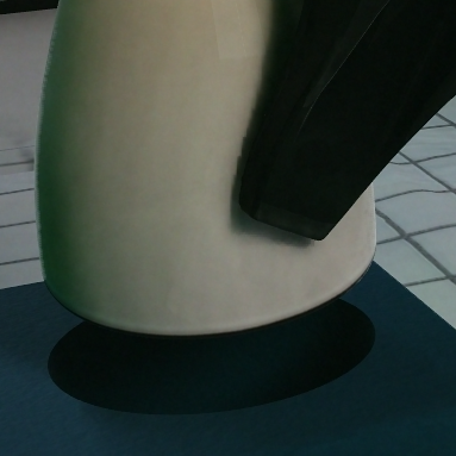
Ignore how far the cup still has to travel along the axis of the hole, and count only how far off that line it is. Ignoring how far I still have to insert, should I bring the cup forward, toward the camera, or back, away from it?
I should bring it back.
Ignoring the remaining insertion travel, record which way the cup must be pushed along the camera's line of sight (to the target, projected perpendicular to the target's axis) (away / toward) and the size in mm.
Away, 2.8 mm
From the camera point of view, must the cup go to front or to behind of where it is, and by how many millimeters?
To behind, 2.8 mm
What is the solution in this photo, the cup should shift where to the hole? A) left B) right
A
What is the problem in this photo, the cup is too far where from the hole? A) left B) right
B
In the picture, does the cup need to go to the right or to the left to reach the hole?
It needs to go to the left.
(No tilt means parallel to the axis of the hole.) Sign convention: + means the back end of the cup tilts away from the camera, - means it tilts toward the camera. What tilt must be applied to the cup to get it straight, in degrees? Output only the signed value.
+11
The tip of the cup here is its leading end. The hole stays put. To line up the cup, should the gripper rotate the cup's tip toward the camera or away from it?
Rotate the tip 11° toward the camera.
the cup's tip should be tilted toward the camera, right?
yes
